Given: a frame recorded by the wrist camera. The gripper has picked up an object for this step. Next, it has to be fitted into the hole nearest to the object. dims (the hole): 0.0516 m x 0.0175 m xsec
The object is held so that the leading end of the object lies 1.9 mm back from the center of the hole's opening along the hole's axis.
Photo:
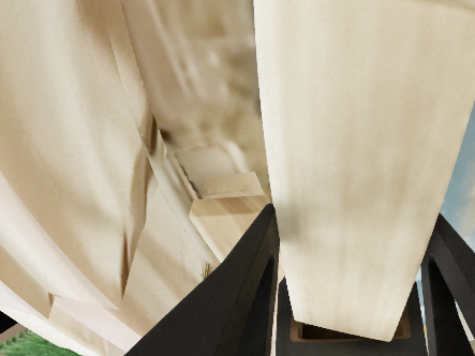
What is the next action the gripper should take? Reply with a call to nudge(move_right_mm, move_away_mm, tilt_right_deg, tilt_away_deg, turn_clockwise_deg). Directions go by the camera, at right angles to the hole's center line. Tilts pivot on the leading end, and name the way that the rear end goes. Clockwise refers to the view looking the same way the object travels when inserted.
nudge(2.7, 0.0, 0, -4, -16)

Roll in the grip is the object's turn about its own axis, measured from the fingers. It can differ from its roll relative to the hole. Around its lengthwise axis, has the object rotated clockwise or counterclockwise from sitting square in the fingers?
clockwise
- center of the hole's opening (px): [350, 322]
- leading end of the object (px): [344, 320]
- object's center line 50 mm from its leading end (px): [349, 266]
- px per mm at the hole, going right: 2.0
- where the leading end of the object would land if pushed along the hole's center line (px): [344, 321]
